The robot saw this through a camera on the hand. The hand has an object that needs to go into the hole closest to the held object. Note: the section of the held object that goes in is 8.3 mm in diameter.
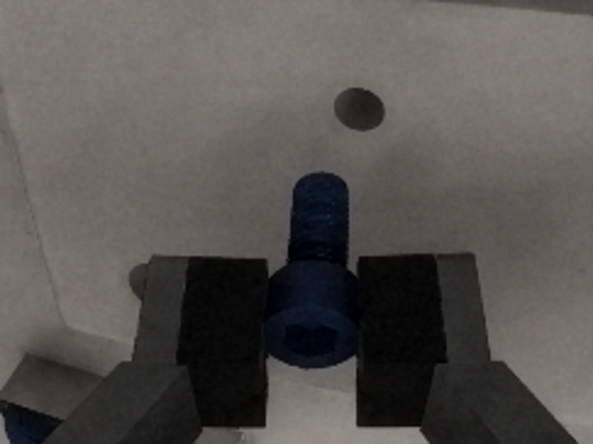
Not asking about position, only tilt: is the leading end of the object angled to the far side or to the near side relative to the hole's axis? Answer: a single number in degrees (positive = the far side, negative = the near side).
+3
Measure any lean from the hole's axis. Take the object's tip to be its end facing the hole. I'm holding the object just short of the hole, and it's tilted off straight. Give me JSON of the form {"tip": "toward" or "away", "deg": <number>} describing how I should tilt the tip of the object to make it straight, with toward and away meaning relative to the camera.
{"tip": "toward", "deg": 3}
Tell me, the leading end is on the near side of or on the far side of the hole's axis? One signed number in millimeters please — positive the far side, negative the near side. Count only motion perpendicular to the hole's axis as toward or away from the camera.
-3
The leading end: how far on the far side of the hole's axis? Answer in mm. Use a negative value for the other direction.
-3
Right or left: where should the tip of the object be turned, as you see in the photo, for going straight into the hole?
right
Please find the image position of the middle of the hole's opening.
(358, 110)
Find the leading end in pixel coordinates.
(320, 190)
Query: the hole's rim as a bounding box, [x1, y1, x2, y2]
[334, 88, 383, 130]
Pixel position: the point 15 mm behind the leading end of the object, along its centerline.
(315, 262)
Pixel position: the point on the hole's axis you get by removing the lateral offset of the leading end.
(323, 205)
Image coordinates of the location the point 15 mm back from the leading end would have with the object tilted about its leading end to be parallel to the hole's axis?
(293, 259)
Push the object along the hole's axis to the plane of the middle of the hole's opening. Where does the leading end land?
(357, 95)
